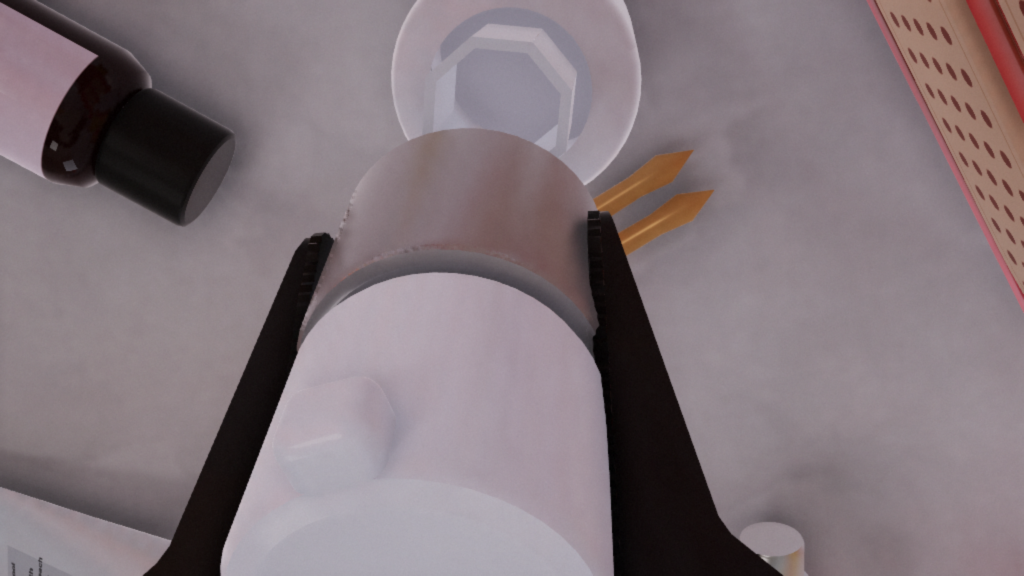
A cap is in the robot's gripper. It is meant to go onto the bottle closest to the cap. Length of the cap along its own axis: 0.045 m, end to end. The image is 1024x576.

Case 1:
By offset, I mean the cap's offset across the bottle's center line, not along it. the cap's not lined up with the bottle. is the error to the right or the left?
to the right
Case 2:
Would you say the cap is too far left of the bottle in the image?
No
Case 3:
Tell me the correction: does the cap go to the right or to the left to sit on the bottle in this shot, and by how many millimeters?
To the left, 1.7 millimeters
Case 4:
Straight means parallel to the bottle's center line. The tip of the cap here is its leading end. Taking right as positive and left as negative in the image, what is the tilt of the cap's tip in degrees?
-2°
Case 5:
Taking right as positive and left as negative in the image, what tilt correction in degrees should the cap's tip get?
2°
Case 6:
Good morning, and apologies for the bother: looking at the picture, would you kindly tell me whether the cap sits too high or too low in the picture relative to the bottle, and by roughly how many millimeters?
Too low, by 6.2 mm
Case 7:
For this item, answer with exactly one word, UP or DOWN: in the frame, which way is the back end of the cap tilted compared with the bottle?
DOWN
